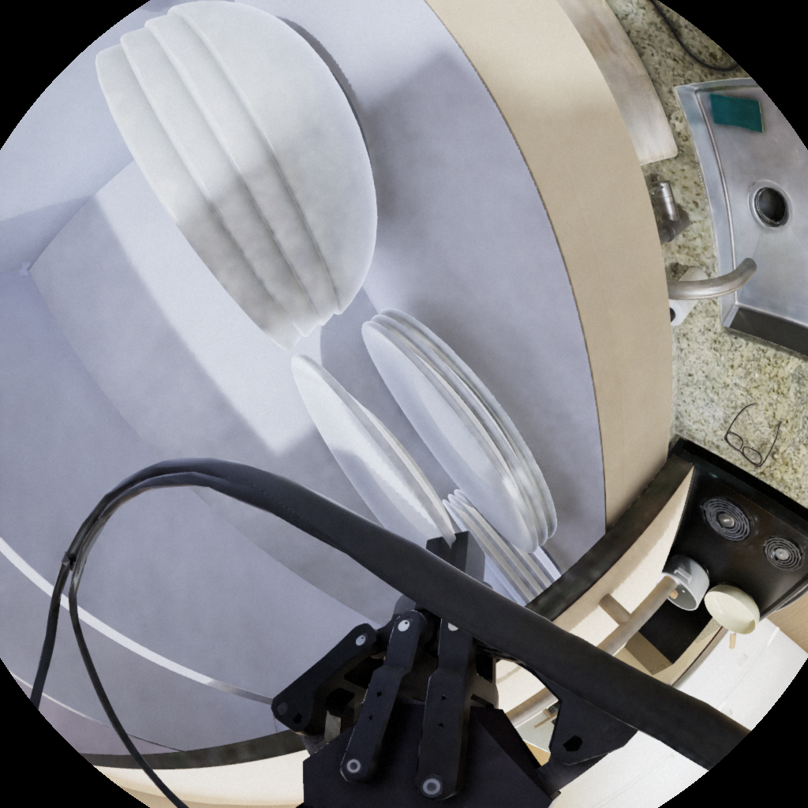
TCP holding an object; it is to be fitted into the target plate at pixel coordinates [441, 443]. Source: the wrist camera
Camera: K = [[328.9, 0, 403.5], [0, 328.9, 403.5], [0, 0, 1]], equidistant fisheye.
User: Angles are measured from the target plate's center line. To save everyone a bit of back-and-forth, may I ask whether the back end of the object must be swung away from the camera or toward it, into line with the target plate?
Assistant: Away

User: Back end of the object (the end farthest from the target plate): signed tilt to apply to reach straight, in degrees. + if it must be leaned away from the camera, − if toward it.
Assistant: 14.0°
